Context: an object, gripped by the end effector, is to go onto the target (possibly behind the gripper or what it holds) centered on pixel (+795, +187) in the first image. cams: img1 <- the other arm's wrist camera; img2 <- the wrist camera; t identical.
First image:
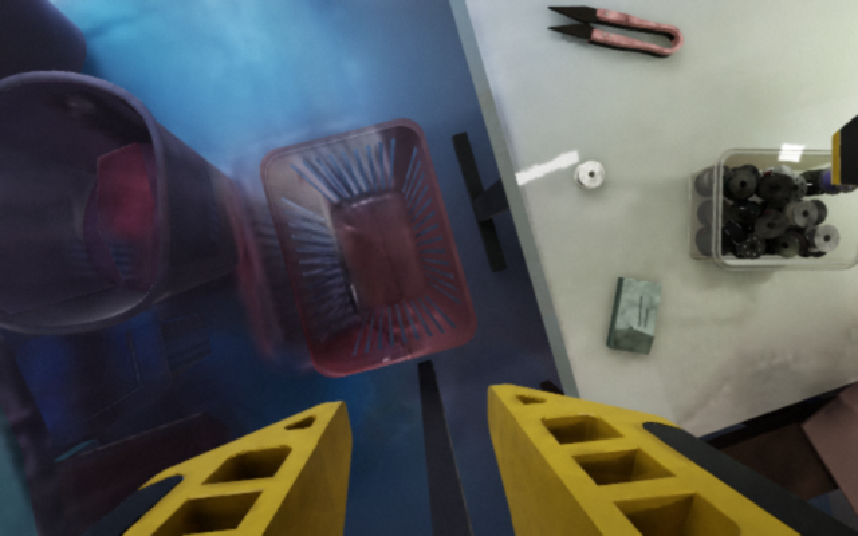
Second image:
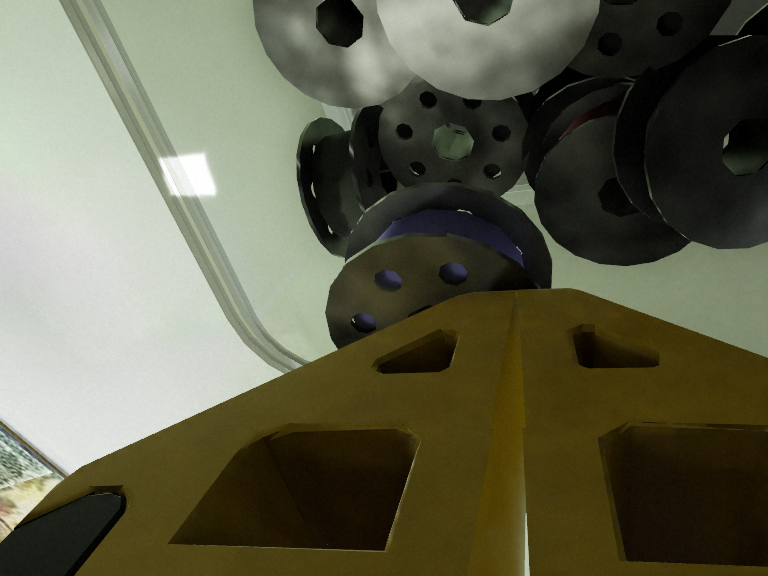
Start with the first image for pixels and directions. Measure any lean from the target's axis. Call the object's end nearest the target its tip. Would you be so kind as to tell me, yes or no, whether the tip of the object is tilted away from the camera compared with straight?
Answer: Yes
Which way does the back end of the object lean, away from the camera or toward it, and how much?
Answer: Toward the camera, 4 degrees.
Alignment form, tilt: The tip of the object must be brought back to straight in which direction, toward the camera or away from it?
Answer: The tip must be brought back 4° toward the camera.
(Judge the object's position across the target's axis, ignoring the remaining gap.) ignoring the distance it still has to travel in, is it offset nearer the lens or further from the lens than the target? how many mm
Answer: nearer the lens, 5.3 mm
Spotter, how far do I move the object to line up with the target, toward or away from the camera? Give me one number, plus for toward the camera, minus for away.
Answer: -5.3 mm
